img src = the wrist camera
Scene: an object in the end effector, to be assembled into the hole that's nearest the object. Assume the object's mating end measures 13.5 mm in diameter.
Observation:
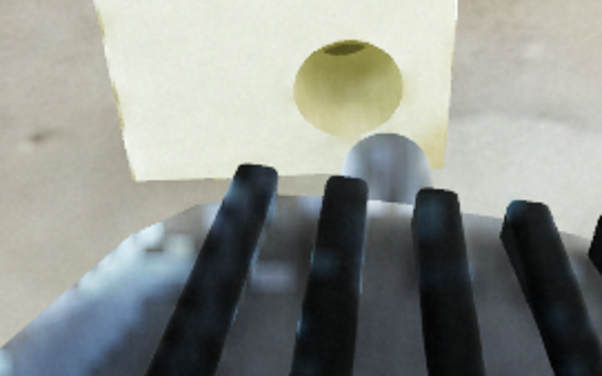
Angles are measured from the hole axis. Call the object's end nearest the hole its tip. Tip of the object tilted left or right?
Right

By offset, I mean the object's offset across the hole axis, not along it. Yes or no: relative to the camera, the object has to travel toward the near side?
Yes

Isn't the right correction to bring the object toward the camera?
Yes

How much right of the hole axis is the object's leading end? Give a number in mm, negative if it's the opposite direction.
+3.7

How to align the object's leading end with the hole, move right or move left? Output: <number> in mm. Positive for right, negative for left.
-3.7

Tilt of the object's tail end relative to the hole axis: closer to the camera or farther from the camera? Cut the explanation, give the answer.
closer

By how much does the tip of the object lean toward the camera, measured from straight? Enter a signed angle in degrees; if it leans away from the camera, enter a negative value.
-14°

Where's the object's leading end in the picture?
(386, 171)

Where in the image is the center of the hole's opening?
(348, 90)

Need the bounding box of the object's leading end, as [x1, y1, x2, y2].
[342, 130, 430, 211]

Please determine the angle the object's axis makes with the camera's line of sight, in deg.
22

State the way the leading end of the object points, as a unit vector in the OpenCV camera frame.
[0.08, -0.45, 0.89]

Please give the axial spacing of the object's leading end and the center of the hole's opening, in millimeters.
10.2

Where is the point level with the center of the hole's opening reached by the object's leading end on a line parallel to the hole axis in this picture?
(379, 129)

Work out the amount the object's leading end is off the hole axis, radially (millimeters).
8.0

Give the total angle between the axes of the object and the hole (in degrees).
15
